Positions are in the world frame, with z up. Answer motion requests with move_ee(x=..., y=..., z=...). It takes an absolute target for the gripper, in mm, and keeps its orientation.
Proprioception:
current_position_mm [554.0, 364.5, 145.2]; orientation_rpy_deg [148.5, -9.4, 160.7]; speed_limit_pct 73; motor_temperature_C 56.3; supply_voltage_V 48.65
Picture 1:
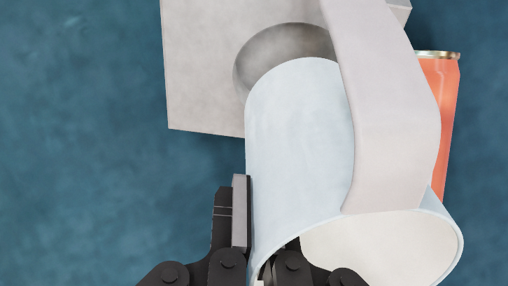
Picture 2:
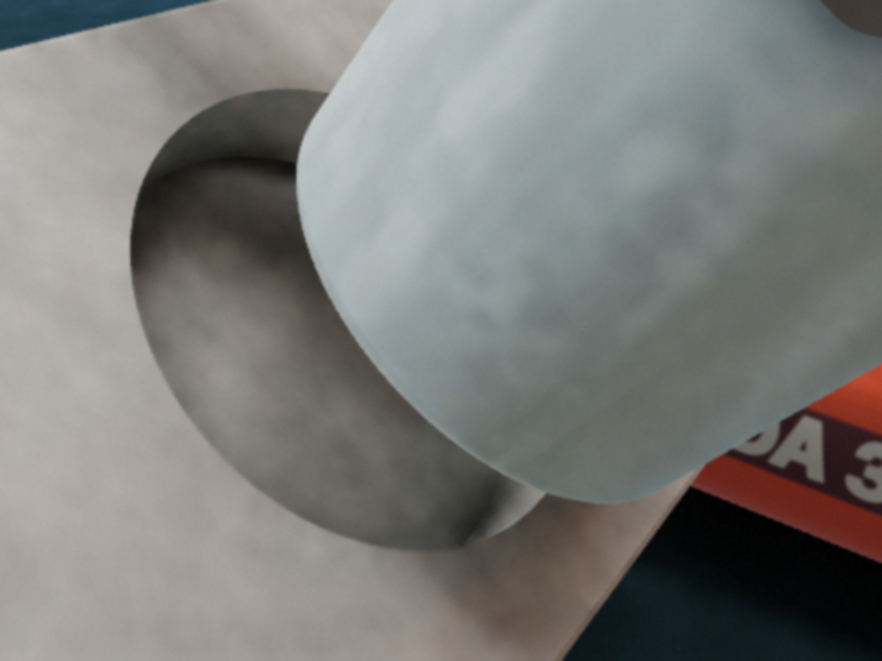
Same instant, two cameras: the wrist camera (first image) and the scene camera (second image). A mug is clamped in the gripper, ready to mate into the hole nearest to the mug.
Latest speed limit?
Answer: 73%
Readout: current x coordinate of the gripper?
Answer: 554.0
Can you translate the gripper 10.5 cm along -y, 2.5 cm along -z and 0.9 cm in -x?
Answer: move_ee(x=545.0, y=259.5, z=120.2)
